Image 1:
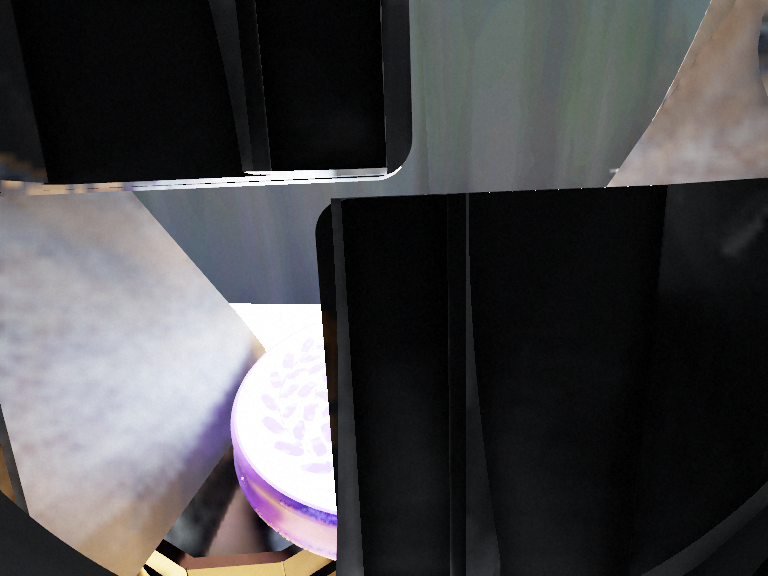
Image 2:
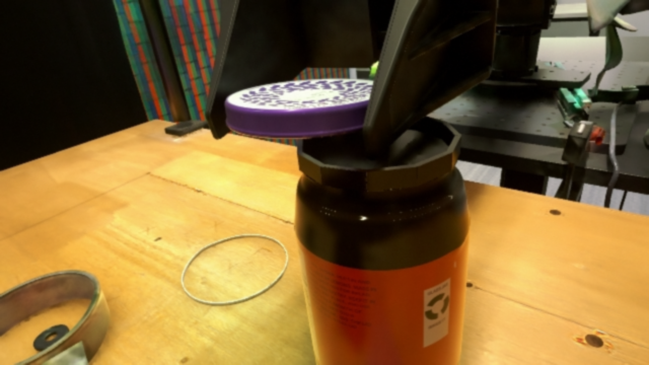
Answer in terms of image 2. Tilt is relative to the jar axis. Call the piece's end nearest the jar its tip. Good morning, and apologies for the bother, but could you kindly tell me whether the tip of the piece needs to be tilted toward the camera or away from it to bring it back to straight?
Away

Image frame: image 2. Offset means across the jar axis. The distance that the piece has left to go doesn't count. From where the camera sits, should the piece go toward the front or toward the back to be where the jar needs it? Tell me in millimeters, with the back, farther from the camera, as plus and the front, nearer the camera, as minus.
-13.5 mm

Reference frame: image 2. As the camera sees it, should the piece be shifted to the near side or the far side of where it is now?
the near side

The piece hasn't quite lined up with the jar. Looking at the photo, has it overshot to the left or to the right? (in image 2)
It has overshot to the left.

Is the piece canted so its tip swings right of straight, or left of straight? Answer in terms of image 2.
Left

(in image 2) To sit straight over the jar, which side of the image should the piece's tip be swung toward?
Right

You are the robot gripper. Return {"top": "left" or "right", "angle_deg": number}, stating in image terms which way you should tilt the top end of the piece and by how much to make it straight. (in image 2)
{"top": "left", "angle_deg": 2}
